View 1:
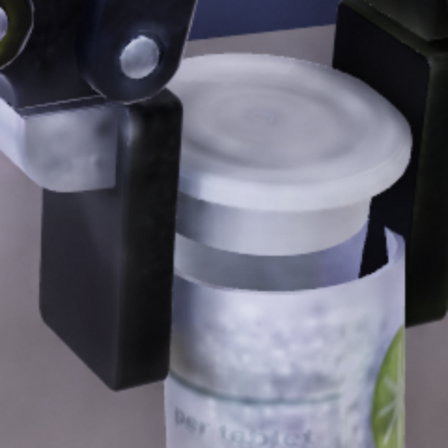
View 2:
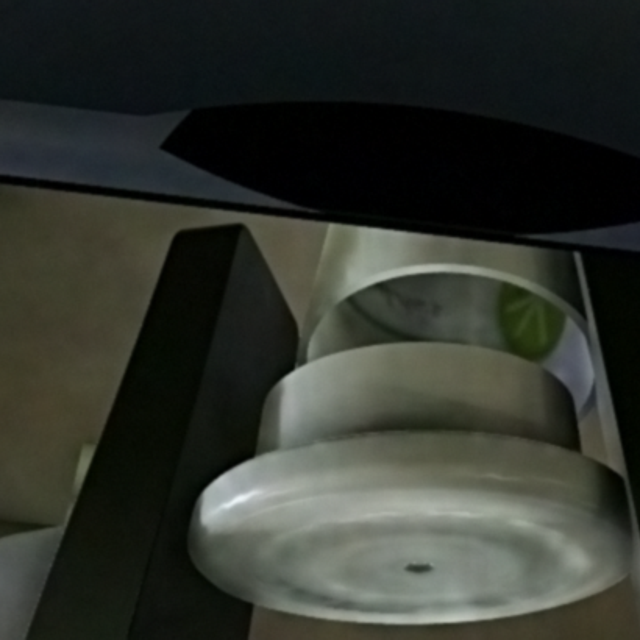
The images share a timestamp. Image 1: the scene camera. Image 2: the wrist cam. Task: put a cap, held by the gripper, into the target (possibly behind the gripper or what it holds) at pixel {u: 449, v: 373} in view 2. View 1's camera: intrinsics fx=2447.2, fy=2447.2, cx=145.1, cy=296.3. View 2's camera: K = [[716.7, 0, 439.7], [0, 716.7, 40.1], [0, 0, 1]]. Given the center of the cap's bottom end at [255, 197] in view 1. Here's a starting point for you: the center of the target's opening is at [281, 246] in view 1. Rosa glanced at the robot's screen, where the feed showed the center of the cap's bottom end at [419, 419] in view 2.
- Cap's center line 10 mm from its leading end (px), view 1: [263, 123]
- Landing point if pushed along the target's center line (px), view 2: [424, 359]
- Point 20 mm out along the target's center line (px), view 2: [439, 620]
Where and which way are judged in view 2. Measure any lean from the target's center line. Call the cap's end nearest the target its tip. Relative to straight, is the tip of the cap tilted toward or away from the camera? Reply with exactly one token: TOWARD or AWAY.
TOWARD
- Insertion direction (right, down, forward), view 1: [0.04, 0.92, 0.39]
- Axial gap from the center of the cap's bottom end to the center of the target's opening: 6.1 mm
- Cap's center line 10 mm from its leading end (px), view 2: [419, 554]
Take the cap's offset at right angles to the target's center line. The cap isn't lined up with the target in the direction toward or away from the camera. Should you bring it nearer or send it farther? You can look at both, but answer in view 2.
Farther
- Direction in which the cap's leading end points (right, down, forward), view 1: [-0.07, 0.85, 0.52]
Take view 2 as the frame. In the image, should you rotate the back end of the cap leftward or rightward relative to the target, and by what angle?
Leftward, 4°
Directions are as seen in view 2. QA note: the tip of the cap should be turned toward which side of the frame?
Right
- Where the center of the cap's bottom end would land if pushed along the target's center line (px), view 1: [256, 244]
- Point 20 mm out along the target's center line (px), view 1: [278, 88]
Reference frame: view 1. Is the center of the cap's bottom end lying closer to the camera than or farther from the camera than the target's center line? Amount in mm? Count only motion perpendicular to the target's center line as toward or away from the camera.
Farther, 0.9 mm
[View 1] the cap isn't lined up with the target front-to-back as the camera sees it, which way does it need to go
forward, toward the camera
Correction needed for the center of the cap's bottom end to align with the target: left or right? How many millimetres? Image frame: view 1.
Right, 2.9 mm
